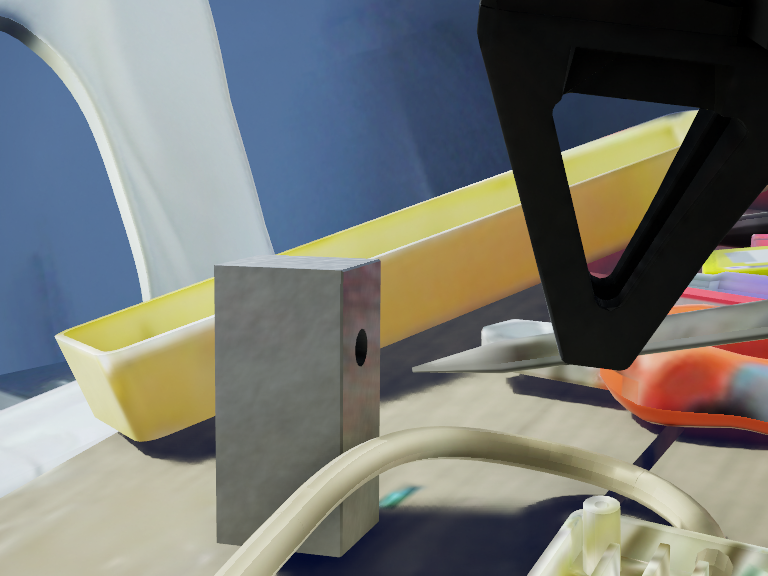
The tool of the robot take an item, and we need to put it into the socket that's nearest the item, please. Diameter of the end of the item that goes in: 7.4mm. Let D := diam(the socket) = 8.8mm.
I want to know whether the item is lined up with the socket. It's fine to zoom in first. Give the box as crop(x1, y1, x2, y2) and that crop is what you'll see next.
crop(280, 230, 560, 510)
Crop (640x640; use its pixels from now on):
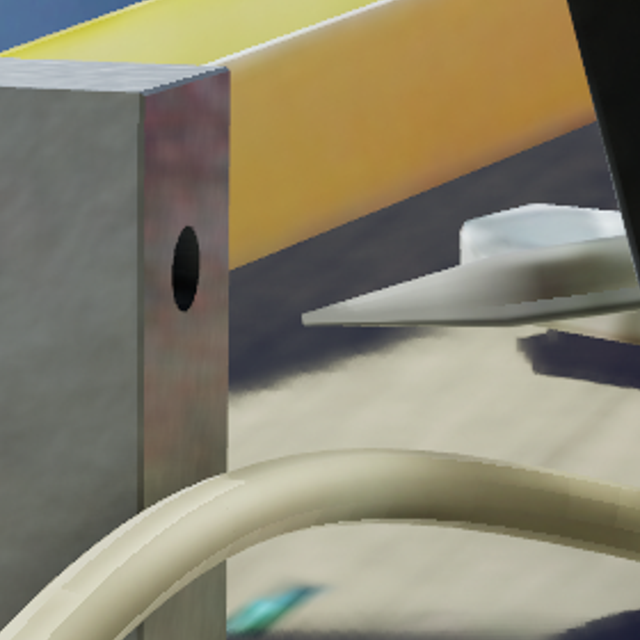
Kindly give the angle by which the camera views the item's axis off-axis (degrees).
83°
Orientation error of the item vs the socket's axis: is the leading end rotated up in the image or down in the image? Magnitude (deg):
down, 12°
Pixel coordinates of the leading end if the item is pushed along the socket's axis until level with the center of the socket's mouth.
(173, 311)
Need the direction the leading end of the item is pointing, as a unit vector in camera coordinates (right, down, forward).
[-0.98, 0.15, 0.14]
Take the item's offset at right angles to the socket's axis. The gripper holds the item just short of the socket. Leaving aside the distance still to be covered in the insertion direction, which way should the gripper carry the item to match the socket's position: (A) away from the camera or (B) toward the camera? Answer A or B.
A
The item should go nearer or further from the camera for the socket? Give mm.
Further, 3 mm.
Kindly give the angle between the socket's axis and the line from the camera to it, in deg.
72°
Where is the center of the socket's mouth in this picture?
(186, 268)
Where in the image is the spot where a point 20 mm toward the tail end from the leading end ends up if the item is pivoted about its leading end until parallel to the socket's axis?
(504, 332)
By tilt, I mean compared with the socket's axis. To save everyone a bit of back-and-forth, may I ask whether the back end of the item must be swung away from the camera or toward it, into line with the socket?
Toward
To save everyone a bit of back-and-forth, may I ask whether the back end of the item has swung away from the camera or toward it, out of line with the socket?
Away
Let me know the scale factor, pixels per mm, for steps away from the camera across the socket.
3.2
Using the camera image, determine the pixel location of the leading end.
(302, 319)
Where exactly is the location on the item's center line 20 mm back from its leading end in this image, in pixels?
(506, 290)
